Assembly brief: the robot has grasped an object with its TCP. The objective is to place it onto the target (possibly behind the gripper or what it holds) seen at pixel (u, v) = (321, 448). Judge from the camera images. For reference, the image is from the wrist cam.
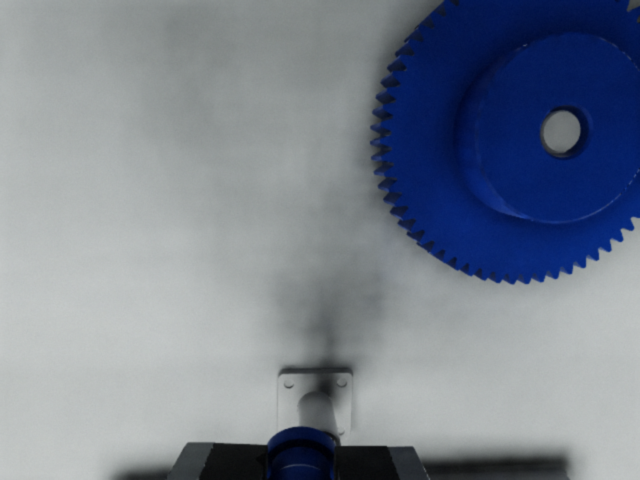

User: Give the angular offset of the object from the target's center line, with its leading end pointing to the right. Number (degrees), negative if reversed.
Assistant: 5

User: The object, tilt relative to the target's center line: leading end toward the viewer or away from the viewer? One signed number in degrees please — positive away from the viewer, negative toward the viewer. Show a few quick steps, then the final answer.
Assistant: If it were straight, the object would be seen about 36° from end-on
It's seen about 46° from end-on
Its rear end leans 46 - 36 = 10° away from the viewer, so its leading end points toward the viewer
Final answer: -10

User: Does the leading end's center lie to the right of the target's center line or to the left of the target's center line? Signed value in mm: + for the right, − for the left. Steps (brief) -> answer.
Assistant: Leading end at (301, 453), target at (321, 448)
Gap along the axis ≈ 1.4 mm
Pushed straight on, it lands at (300, 449)
Its miss has a component of 20.1 px to the left
Scale that way ≈ 4.97 px/mm
Offset = 20.1 / 4.97 = 4.0 mm
Final answer: -4.0

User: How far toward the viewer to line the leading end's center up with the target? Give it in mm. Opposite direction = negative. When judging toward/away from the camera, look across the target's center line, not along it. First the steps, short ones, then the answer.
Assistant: Leading end at (301, 453), target at (321, 448)
Gap along the axis ≈ 1.4 mm
Pushed straight on, it lands at (300, 449)
Its miss has a component of 1.9 px toward the viewer
Scale that way ≈ 4.44 px/mm
Offset = 1.9 / 4.44 = 0.4 mm
Final answer: -0.4
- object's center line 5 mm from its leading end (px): (300, 474)
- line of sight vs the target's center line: 36 deg
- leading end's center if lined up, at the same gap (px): (321, 452)
